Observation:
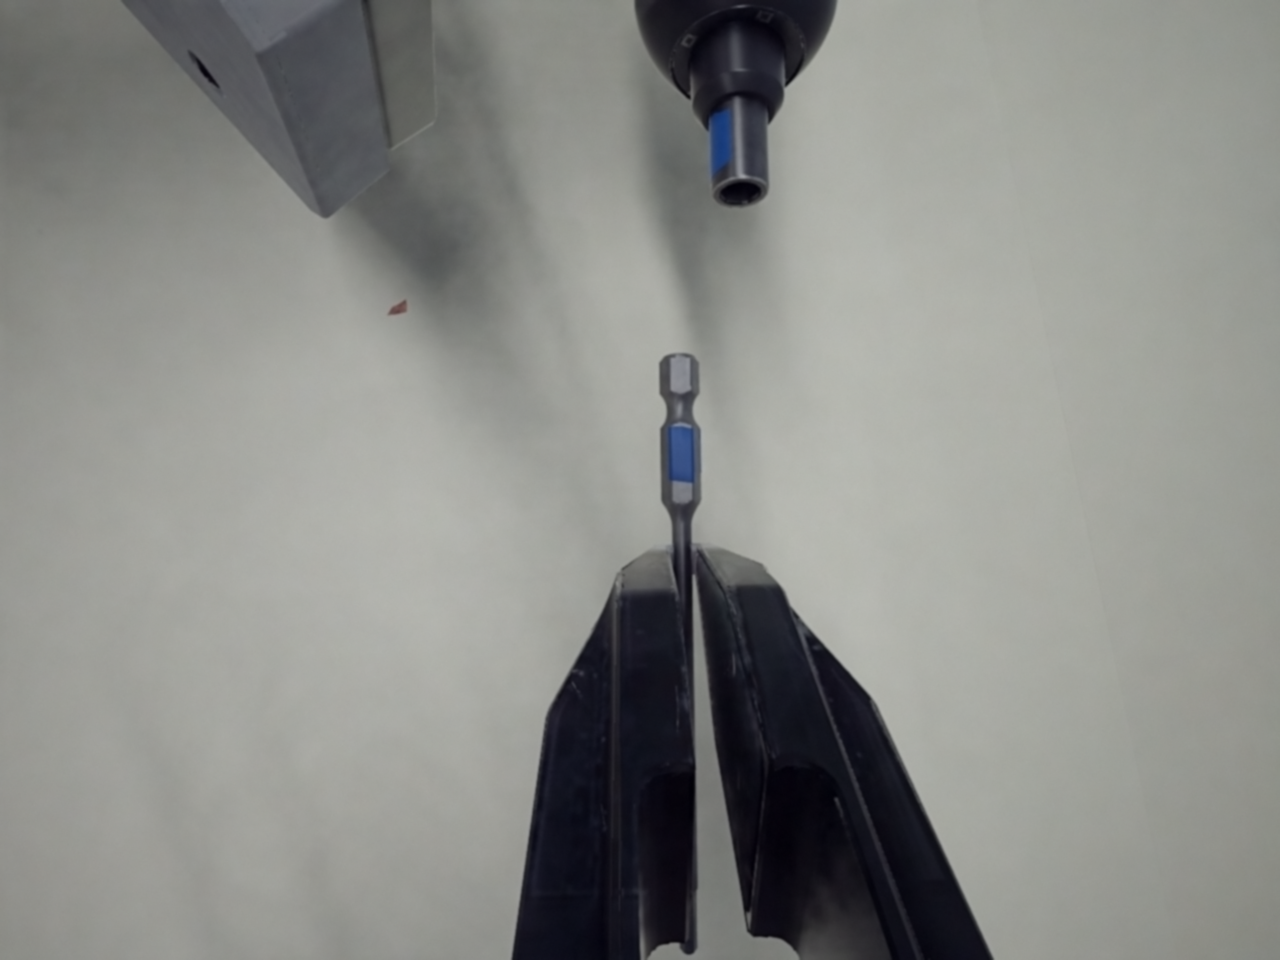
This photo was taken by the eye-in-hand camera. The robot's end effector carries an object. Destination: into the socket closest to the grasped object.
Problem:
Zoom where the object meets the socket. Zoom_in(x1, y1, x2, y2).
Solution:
zoom_in(490, 80, 1000, 590)
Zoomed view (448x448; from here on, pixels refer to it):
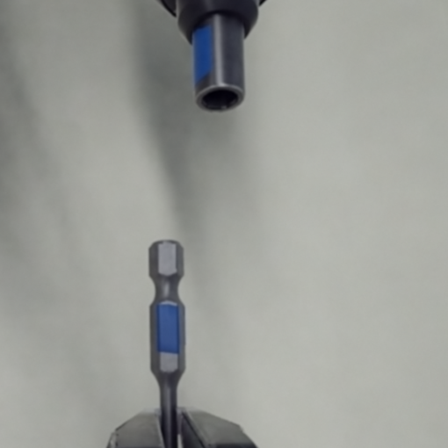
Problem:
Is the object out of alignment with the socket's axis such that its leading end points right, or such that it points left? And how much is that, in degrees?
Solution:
0°
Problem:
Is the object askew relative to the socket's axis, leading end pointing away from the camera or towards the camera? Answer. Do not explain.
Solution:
Towards
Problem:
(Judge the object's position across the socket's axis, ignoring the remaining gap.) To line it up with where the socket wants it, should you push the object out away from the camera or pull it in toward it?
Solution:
Pull in
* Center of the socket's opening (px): (219, 100)
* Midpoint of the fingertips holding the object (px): (168, 417)
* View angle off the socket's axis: 61°
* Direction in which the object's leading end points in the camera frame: [-0.01, -1.00, 0.06]
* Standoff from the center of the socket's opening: 28.5 mm
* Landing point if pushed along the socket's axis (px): (163, 106)
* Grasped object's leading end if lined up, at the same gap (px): (223, 238)
